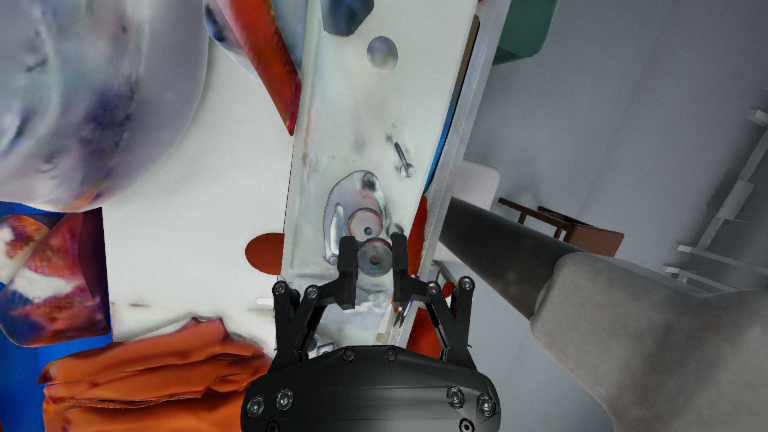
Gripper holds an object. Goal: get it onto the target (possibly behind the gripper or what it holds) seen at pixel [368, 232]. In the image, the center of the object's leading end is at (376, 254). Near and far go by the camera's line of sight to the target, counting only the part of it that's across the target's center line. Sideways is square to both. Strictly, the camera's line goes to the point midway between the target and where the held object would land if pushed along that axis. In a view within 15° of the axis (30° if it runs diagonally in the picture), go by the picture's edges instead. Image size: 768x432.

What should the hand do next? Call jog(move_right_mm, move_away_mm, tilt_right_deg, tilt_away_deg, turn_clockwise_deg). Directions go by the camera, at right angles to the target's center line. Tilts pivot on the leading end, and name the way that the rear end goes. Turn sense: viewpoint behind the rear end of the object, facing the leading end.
jog(1.0, -2.1, 12, 9, 0)
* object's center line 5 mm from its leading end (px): (375, 257)
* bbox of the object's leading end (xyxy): [358, 237, 394, 270]
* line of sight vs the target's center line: 23°
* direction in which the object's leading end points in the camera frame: [0.03, -0.22, 0.97]
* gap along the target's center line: 0.0304 m
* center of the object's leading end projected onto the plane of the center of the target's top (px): (368, 235)
